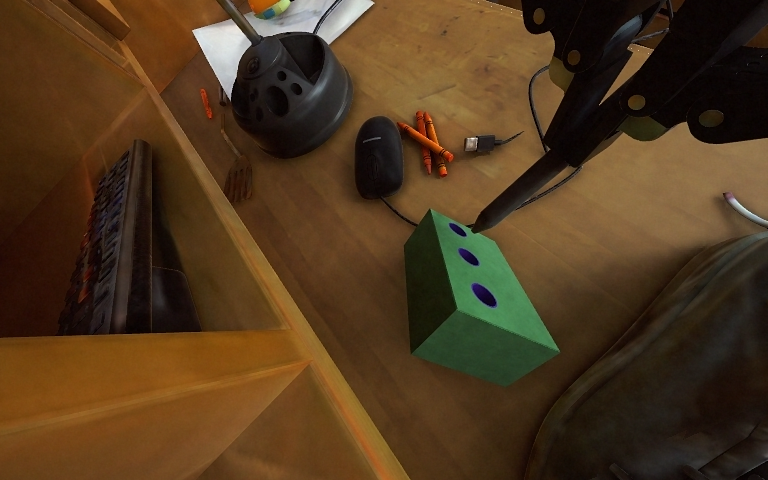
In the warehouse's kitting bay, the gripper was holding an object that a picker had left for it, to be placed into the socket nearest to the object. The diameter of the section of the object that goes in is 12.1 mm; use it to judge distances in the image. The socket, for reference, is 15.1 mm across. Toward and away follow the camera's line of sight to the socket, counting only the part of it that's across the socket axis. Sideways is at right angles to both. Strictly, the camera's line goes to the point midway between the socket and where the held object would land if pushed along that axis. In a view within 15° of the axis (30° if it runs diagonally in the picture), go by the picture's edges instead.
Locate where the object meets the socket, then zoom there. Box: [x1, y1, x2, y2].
[410, 150, 540, 280]
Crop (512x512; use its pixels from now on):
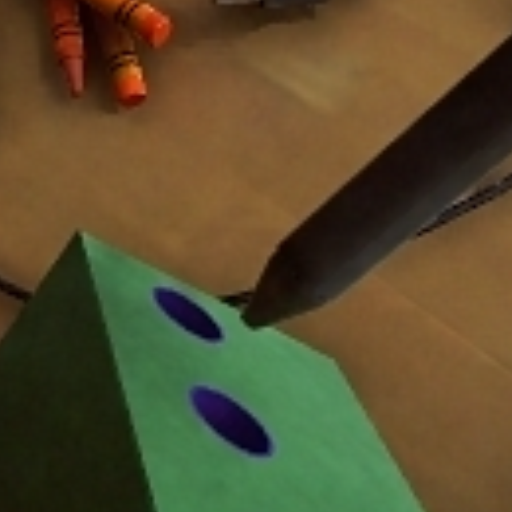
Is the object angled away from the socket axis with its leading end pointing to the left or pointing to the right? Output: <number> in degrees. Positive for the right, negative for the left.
-8
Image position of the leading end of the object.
(245, 324)
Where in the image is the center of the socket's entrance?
(231, 421)
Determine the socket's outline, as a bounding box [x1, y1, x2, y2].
[194, 389, 269, 454]
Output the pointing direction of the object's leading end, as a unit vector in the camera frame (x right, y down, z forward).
[-0.57, 0.63, 0.52]
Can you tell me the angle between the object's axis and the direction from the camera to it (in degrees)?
73
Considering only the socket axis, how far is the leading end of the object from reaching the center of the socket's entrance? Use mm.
15.9 mm
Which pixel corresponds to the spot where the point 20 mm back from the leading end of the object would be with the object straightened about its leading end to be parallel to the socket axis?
(330, 225)
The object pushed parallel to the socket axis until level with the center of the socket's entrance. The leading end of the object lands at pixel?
(185, 395)
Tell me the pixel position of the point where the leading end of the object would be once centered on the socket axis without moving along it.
(294, 351)
